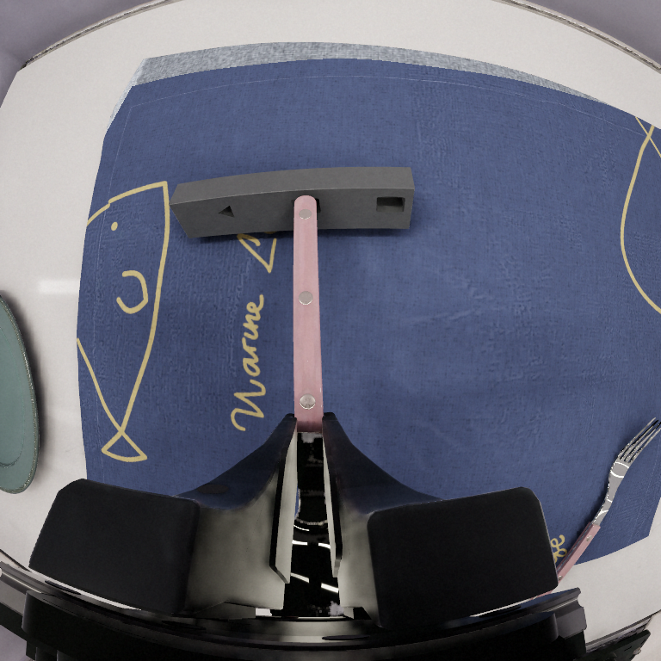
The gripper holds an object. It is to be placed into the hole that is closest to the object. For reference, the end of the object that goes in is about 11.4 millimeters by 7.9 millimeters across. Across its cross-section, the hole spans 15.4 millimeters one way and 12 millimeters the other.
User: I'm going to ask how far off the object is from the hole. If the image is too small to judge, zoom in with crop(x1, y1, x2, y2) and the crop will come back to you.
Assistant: crop(260, 150, 360, 250)
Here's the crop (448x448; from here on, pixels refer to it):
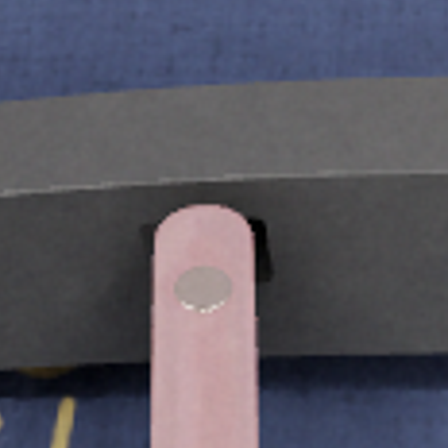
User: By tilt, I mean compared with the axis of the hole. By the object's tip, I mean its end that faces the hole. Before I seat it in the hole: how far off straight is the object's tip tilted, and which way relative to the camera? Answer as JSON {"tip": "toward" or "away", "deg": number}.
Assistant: {"tip": "toward", "deg": 7}
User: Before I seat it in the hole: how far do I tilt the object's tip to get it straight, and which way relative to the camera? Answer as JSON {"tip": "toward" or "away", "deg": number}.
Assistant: {"tip": "away", "deg": 7}
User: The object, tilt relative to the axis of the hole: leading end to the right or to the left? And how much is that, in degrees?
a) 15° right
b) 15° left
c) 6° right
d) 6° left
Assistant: d
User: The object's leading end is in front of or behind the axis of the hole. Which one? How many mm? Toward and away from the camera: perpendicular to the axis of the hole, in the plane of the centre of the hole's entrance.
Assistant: In front, 8.1 mm
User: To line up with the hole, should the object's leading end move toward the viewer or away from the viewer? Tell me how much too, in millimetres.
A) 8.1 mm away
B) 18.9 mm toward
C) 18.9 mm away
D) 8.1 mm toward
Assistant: A
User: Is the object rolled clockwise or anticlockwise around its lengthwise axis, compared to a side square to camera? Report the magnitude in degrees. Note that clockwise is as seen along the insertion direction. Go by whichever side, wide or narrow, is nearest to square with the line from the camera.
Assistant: Anticlockwise, 3°
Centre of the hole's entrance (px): (207, 253)
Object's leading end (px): (204, 222)
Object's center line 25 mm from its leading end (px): (204, 395)
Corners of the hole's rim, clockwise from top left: (137, 221), (263, 215), (274, 284), (153, 290)
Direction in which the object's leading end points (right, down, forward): [-0.04, -0.95, 0.31]
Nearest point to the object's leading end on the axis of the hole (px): (204, 270)
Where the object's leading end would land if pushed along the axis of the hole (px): (207, 205)
